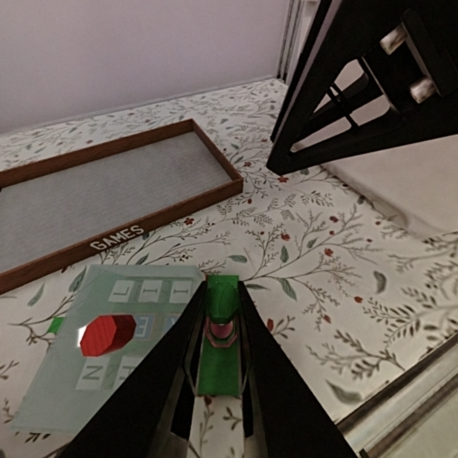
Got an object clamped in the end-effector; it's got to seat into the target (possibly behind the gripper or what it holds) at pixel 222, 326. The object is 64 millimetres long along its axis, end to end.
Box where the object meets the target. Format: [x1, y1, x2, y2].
[120, 270, 280, 430]
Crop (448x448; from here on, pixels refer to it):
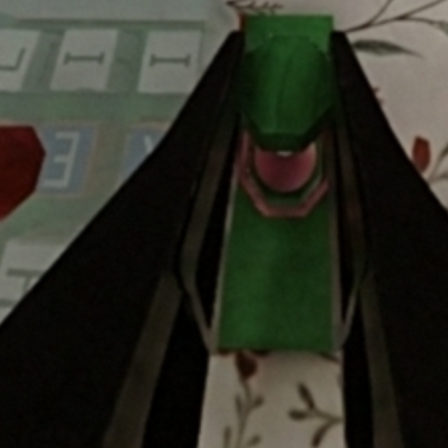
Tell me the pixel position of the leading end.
(285, 166)
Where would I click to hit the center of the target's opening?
(285, 157)
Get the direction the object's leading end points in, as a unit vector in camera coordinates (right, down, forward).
[-0.03, 0.76, 0.64]
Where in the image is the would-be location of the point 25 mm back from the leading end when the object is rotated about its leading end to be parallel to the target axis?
(278, 178)
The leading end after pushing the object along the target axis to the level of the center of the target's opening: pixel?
(286, 164)
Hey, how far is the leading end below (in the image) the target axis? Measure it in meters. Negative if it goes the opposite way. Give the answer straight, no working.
0.0019
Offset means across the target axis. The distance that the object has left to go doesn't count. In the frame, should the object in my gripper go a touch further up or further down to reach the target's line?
up
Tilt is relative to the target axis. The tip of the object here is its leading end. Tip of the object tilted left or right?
Left
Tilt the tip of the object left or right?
Right
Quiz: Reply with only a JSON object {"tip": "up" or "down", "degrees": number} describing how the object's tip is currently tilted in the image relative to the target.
{"tip": "down", "degrees": 20}
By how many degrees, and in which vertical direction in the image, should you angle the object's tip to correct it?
20° up
